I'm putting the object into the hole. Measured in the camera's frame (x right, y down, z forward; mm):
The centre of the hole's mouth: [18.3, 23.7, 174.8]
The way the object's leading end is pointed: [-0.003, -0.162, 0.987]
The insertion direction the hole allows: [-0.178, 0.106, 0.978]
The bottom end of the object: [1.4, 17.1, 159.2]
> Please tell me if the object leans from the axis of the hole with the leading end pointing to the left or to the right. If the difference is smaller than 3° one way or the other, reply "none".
Right
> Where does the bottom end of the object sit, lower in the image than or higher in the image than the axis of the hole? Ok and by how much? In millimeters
Higher, 4.8 mm
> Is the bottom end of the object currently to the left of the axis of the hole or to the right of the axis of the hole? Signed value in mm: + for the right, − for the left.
-19.5
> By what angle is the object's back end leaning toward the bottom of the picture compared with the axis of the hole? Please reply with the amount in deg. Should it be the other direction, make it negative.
15.5
